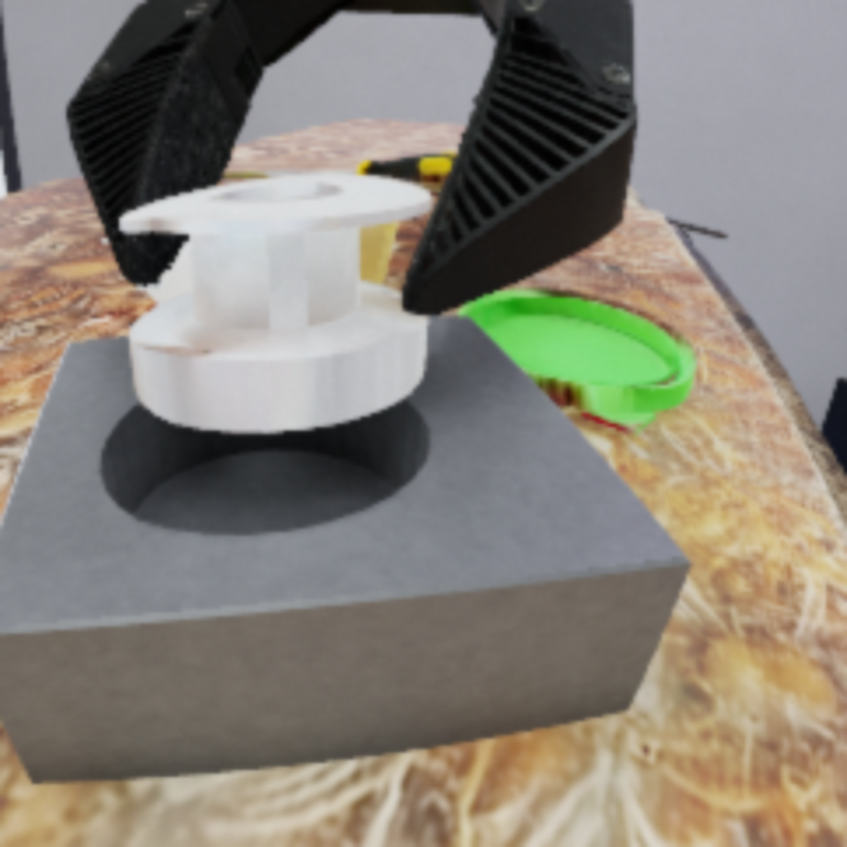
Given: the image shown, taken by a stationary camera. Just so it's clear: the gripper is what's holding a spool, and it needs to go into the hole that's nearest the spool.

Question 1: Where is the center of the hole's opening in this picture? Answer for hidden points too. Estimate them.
(259, 433)
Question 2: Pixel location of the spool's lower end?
(274, 361)
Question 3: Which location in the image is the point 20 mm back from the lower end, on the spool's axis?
(270, 253)
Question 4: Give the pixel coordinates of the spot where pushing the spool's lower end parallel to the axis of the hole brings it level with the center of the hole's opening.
(274, 382)
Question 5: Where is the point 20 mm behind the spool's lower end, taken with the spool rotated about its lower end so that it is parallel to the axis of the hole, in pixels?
(270, 253)
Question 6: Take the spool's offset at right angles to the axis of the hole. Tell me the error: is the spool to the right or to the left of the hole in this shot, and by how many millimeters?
To the right, 3.0 millimeters
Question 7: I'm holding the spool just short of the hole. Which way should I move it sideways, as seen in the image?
Left.
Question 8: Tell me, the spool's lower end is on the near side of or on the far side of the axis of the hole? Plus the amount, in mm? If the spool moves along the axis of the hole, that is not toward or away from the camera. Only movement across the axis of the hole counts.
19.3 mm to the far side
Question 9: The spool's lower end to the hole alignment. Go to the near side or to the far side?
Near side
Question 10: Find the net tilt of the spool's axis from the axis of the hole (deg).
0.3
